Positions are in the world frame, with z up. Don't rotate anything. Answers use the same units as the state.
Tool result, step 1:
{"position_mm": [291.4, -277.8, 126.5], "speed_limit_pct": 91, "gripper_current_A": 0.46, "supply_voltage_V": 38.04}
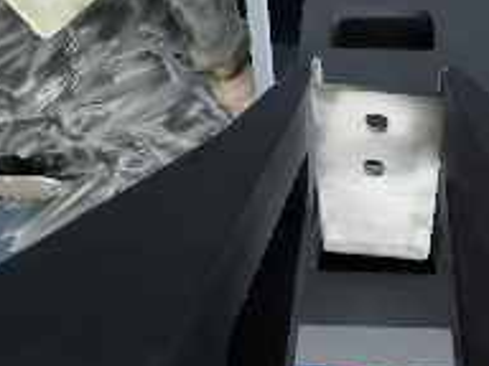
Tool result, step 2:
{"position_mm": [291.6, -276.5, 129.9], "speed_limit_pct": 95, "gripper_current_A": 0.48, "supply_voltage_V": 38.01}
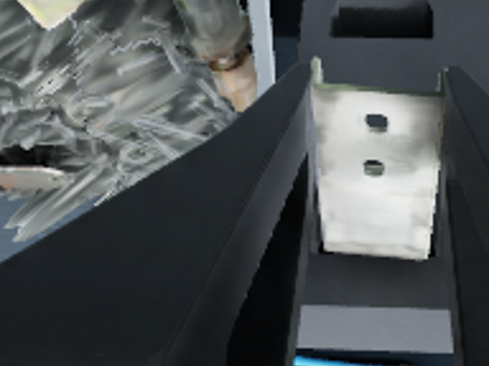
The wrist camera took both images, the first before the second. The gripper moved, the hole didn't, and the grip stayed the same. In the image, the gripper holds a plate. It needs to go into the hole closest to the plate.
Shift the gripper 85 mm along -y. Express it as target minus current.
[0.0, -85.0, 0.0]
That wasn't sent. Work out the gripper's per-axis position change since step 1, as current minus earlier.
[0.2, 1.3, 3.4]
